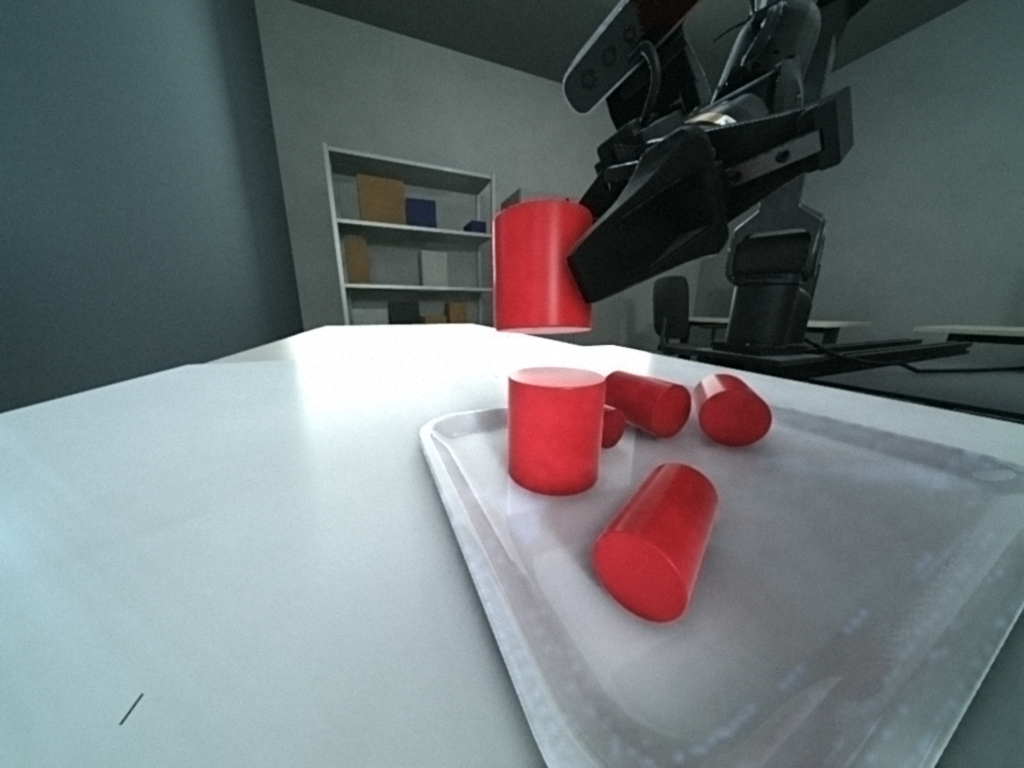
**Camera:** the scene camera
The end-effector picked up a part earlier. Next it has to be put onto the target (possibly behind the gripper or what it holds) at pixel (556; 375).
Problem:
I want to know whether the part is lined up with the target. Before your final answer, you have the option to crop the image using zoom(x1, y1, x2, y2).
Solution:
zoom(410, 160, 670, 420)
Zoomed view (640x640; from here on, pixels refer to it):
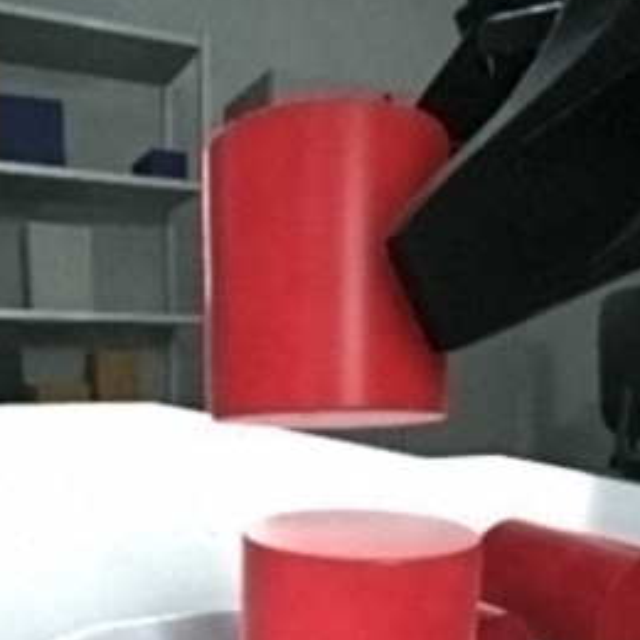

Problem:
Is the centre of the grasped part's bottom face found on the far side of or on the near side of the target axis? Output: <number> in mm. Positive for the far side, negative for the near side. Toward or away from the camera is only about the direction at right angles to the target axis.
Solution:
7.6

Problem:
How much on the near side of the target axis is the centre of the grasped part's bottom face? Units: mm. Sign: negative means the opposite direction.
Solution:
-7.6

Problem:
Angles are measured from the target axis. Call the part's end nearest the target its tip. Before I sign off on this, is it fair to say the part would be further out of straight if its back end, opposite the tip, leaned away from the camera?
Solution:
Yes

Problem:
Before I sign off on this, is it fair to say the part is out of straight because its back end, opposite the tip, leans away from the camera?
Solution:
Yes

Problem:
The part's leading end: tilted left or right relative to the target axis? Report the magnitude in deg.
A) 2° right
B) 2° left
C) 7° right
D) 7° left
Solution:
A
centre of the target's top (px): (359, 529)
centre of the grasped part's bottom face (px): (326, 421)
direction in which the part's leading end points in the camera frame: [0.02, 0.99, 0.10]
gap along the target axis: 19.6 mm
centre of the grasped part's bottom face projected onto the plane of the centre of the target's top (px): (323, 520)
